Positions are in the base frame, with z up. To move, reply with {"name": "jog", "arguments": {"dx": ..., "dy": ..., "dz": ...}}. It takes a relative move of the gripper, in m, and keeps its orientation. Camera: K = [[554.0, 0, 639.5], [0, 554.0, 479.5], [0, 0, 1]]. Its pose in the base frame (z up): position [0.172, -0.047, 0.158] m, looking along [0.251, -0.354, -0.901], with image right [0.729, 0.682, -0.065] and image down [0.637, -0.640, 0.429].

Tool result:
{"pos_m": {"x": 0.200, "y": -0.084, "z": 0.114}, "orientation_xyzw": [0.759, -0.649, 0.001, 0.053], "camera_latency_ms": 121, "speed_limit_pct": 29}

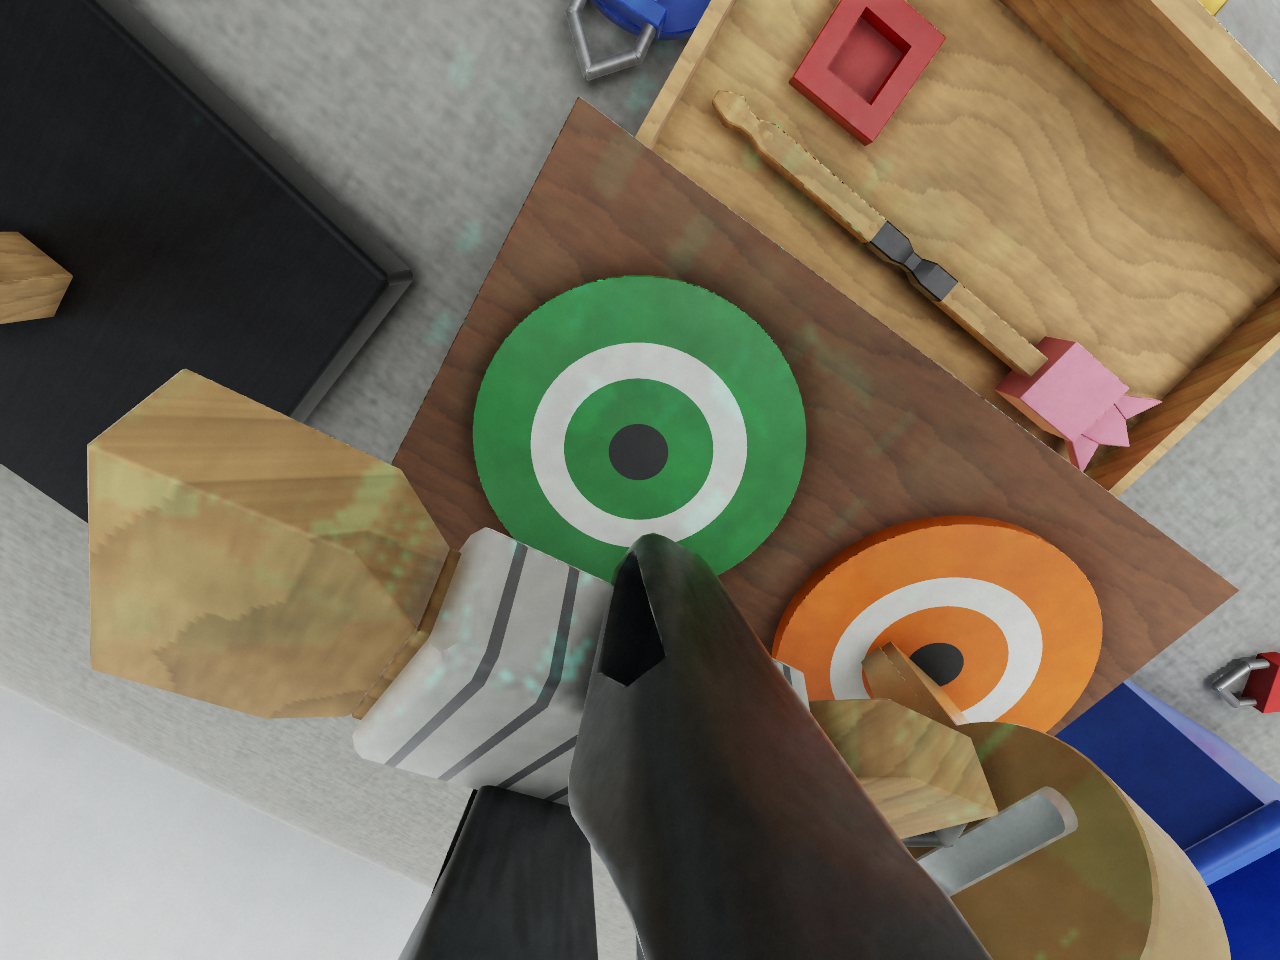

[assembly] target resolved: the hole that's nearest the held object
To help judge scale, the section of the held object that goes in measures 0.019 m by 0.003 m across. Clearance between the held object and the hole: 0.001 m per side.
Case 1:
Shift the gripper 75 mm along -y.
{"name": "jog", "arguments": {"dx": 0.000, "dy": -0.075, "dz": 0.000}}

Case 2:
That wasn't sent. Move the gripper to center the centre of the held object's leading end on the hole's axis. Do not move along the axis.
{"name": "jog", "arguments": {"dx": 0.000, "dy": 0.003, "dz": 0.002}}
